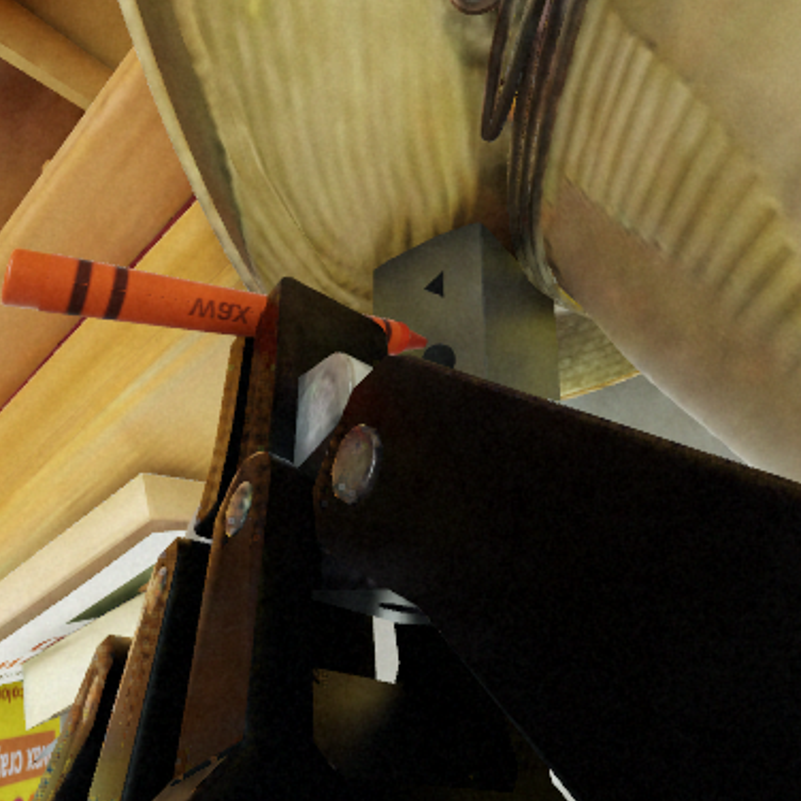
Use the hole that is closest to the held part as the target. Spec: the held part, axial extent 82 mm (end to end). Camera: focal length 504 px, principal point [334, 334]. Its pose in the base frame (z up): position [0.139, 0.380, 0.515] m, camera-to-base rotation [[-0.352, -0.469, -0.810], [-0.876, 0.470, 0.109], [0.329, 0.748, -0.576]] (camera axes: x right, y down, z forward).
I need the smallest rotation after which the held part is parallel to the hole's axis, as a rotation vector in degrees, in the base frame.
[-2, 3, -1]
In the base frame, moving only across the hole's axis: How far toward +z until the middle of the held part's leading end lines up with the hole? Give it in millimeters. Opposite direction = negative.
1.6
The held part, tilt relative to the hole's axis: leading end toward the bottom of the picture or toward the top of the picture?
up
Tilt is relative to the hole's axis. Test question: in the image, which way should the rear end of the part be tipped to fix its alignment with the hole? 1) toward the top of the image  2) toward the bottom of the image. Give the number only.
1
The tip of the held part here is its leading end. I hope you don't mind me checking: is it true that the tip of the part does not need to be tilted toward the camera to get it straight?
No
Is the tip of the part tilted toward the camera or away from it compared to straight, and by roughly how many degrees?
Away from the camera, 2°
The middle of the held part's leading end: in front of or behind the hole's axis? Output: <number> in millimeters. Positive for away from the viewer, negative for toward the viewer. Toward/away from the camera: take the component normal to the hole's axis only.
-0.7
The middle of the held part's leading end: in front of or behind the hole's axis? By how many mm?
in front, 0.7 mm
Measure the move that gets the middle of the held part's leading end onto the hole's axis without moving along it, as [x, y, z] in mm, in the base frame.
[-1.5, 2.6, 1.6]
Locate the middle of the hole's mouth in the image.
[437, 360]
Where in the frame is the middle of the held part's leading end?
[423, 342]
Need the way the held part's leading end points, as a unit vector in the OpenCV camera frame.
[0.74, 0.11, 0.67]
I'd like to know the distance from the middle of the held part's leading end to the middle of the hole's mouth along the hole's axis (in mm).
7.3 mm
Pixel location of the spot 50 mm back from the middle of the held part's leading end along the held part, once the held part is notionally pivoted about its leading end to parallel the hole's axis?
[232, 295]
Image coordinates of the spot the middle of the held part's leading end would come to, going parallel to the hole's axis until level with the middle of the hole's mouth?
[443, 347]
